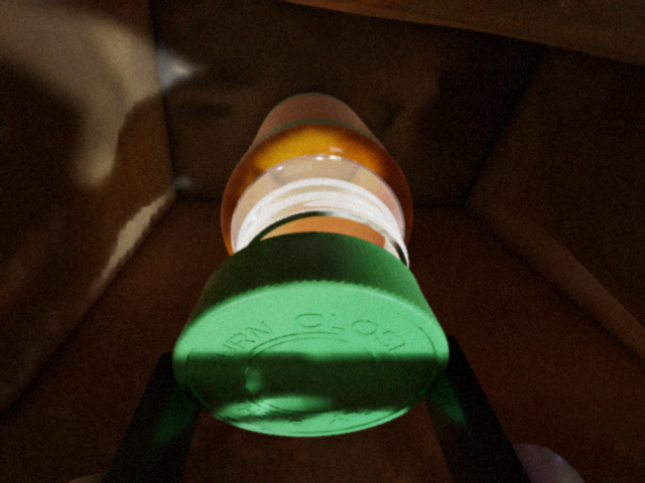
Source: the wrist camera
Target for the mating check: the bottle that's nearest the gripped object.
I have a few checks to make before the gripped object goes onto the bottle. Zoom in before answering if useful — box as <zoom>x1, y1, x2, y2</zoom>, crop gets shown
<zoom>100, 110, 470, 480</zoom>
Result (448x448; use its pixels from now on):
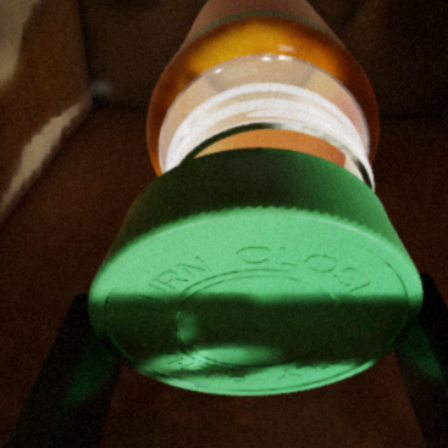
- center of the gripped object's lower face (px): (258,257)
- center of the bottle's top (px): (270,217)
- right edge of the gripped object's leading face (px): (387,250)
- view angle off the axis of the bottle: 44°
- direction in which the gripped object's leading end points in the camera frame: [-0.04, -0.57, 0.82]
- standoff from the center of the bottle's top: 11.9 mm
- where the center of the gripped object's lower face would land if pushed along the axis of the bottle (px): (257,224)
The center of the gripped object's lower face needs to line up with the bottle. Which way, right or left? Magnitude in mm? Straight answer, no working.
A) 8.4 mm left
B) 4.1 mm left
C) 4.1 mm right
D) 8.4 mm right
C
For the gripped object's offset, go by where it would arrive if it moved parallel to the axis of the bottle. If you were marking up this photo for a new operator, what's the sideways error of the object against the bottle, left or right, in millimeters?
Left, 4.1 mm
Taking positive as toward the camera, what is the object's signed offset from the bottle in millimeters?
-2.6 mm
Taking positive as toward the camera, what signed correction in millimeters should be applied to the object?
+2.6 mm
